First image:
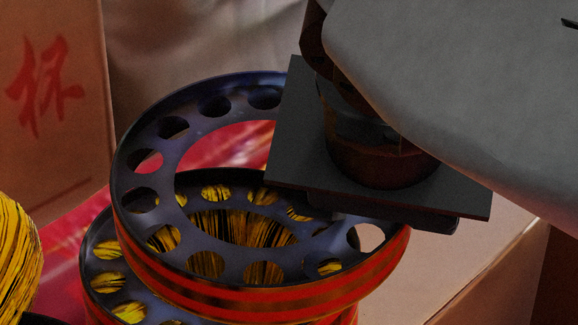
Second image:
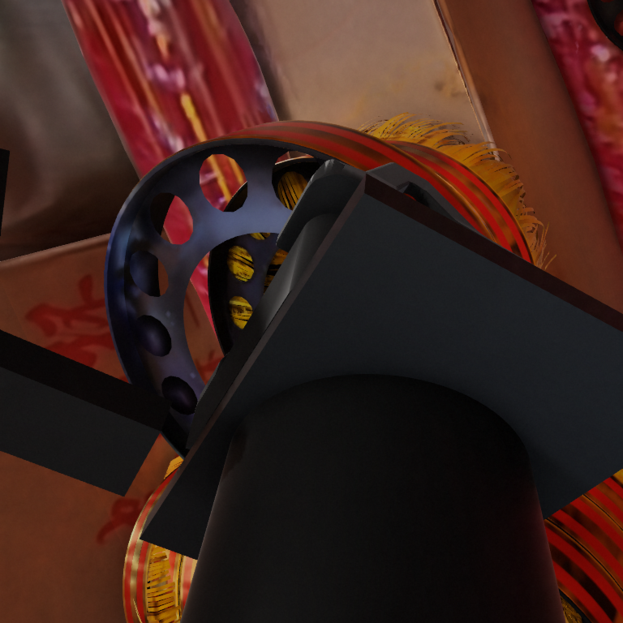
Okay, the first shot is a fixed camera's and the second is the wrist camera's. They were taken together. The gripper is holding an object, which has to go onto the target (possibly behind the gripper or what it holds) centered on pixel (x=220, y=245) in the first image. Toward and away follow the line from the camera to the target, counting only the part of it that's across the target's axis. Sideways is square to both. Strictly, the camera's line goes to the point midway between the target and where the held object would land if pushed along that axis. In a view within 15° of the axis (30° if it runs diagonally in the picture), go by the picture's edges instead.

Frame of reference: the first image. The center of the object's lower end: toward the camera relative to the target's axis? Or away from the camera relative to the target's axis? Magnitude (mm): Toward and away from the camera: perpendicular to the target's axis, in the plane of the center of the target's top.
Toward, 13 mm
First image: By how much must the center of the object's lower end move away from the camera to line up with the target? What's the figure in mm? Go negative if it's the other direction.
13
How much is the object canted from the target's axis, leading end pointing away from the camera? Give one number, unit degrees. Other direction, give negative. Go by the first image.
10
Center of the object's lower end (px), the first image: [264, 207]
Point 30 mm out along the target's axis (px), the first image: [219, 204]
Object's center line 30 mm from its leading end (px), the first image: [263, 169]
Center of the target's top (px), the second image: [325, 330]
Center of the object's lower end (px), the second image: [313, 330]
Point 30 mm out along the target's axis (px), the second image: [287, 353]
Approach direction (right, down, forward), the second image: [0.60, -0.33, 0.73]
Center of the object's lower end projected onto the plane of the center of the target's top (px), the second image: [361, 301]
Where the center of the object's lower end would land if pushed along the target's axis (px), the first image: [264, 258]
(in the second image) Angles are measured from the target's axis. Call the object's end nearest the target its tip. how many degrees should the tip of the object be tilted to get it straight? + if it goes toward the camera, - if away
+5°
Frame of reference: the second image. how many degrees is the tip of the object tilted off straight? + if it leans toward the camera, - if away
-5°
